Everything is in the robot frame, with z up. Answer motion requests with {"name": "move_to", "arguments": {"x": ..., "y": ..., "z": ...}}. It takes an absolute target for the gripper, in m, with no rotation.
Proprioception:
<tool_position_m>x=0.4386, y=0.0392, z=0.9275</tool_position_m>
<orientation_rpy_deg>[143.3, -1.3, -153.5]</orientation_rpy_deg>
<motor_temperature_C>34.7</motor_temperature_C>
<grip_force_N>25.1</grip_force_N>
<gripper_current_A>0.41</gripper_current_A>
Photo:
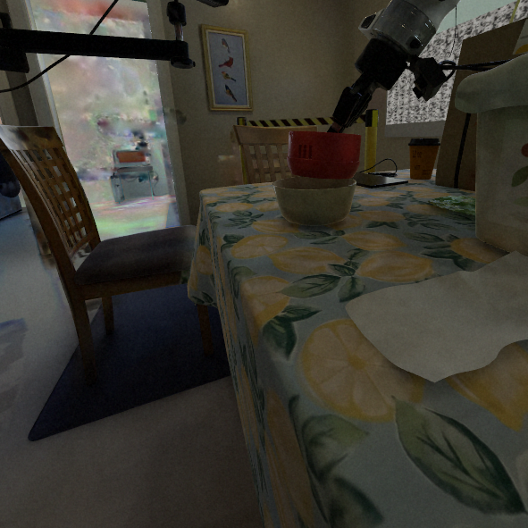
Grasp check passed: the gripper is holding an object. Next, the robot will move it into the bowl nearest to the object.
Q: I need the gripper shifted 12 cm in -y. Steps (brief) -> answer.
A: Now at x=0.4386, y=0.0392, z=0.9275
Move by x=0.0000, y=-0.1200, z=0.0000
x: 0.4386 + 0.0000 = 0.4386
y: 0.0392 - 0.1200 = -0.0808
z: 0.9275 + 0.0000 = 0.9275
Final answer: {"name": "move_to", "arguments": {"x": 0.4386, "y": -0.0808, "z": 0.9275}}
